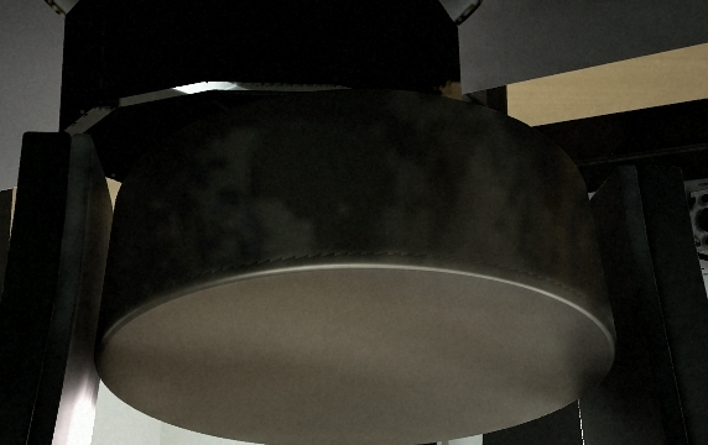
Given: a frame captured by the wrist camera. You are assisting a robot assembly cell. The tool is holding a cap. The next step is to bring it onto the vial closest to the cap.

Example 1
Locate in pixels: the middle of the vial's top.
[264, 155]
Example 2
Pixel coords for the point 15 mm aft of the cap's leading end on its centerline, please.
[354, 353]
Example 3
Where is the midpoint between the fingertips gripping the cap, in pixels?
[352, 164]
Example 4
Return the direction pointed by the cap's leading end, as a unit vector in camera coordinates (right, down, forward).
[-0.01, -0.87, 0.50]
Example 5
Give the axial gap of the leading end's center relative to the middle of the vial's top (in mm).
10.4 mm
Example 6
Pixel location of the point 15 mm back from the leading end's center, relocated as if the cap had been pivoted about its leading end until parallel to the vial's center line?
[353, 362]
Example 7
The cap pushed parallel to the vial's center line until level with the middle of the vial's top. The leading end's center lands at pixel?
[348, 148]
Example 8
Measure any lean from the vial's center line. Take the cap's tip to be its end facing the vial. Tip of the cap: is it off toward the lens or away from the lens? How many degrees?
Away from the lens, 17°
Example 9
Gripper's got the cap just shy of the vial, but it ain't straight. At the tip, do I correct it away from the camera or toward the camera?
Toward
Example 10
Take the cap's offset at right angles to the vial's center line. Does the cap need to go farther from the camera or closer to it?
Farther from the camera, by 2.5 mm.
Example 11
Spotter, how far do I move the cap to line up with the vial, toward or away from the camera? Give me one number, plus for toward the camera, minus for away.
-2.5 mm
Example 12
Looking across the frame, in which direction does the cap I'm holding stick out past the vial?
To the right.
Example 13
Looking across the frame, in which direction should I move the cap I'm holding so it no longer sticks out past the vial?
To the left.
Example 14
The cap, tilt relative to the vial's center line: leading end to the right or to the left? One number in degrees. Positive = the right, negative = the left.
1
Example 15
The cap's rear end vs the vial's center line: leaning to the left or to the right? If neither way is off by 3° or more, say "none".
none
